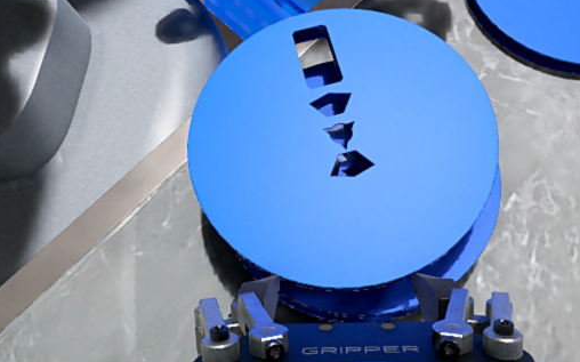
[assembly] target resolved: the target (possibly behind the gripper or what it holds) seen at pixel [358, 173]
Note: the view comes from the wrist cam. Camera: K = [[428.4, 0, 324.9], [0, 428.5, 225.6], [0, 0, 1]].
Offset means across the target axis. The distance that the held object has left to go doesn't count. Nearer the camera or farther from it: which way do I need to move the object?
Nearer the camera.
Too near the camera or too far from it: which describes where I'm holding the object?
Too far from it.
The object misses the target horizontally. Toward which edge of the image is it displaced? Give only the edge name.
left
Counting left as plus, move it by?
-11.3 mm
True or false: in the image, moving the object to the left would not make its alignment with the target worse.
False
